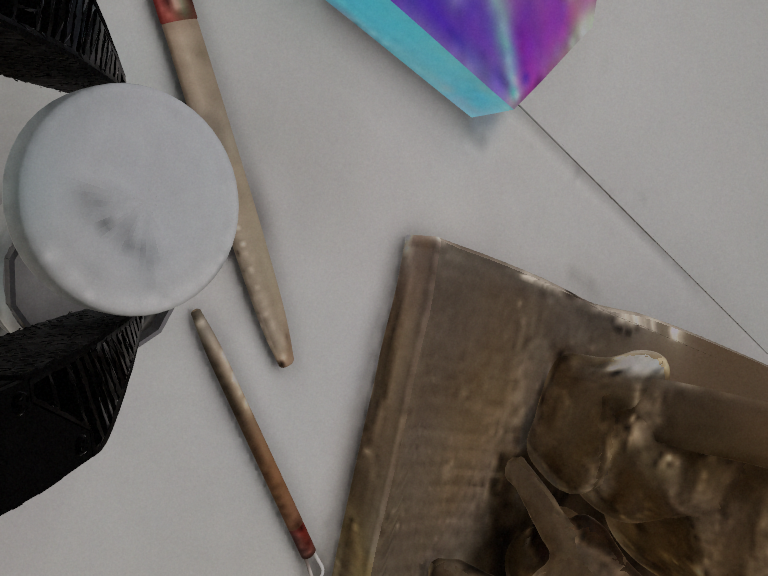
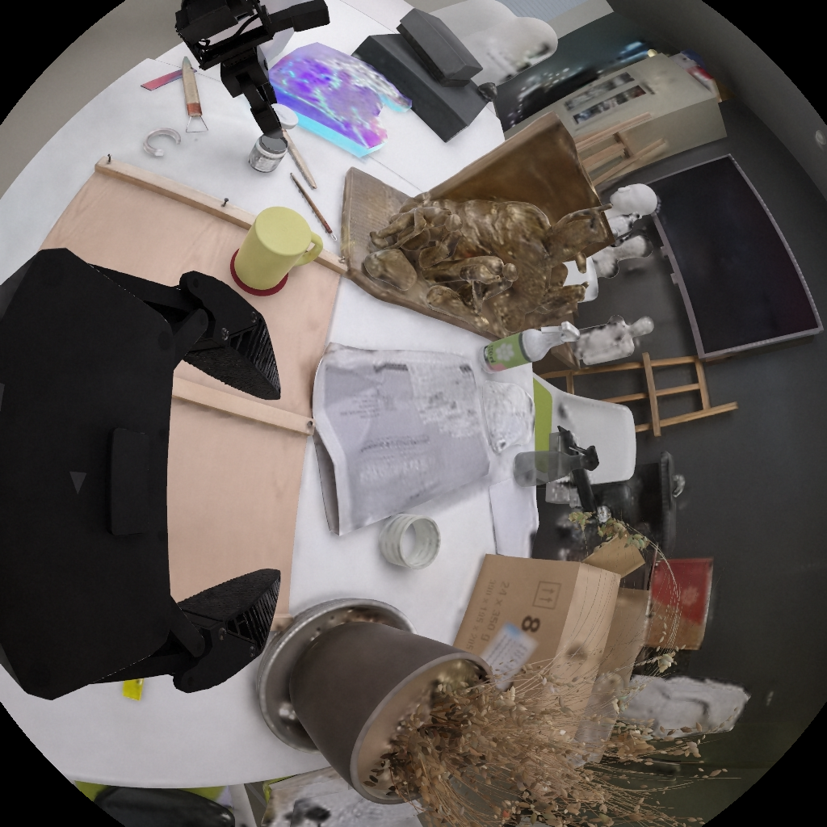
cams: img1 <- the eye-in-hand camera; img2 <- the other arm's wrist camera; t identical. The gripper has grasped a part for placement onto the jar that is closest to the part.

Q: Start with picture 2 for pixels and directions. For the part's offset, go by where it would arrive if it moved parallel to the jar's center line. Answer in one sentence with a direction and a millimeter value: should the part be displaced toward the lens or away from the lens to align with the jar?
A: It should be displaced 20.7 mm toward the lens.

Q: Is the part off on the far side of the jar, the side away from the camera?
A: Yes

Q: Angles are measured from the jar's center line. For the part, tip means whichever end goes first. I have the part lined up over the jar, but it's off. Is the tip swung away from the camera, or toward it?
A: Toward the camera.

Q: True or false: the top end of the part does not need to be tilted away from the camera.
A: True

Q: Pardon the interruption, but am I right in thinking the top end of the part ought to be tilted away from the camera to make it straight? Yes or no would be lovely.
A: No

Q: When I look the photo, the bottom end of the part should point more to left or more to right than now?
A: right

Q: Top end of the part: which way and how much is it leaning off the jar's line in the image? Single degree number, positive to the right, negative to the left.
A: 7°

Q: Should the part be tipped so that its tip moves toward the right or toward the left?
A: Its tip should move toward the right.

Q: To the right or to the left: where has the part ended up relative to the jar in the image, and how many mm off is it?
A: To the left, 12.9 mm

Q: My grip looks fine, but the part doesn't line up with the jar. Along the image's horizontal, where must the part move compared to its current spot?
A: To the right of it.
